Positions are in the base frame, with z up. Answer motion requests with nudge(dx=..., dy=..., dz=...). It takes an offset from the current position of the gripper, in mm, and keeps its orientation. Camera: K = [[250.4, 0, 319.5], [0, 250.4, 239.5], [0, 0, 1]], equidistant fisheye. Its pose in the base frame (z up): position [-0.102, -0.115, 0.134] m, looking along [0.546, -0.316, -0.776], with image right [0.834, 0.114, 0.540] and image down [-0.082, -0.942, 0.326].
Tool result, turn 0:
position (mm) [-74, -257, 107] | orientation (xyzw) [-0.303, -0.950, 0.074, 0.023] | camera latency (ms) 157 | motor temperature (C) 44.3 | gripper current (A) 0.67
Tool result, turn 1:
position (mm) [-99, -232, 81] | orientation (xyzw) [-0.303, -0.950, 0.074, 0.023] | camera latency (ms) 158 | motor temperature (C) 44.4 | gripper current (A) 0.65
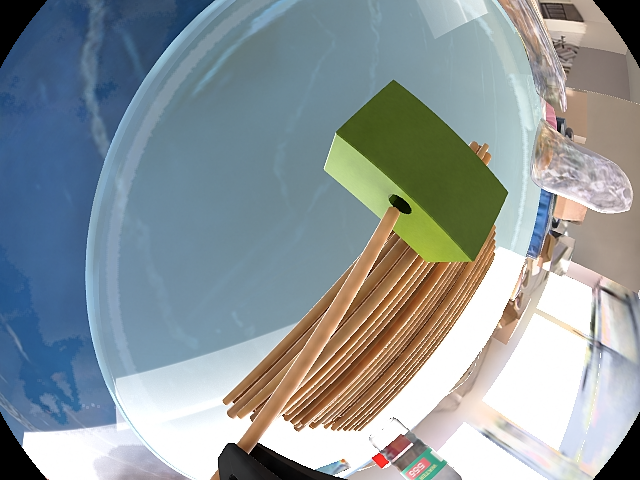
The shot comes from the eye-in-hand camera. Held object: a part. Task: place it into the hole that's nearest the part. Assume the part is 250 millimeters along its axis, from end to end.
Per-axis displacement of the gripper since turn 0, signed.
[-25, 25, -26]
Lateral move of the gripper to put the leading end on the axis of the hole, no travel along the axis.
nudge(dx=0, dy=0, dz=0)
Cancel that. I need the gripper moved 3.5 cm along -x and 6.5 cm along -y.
nudge(dx=-35, dy=-65, dz=0)
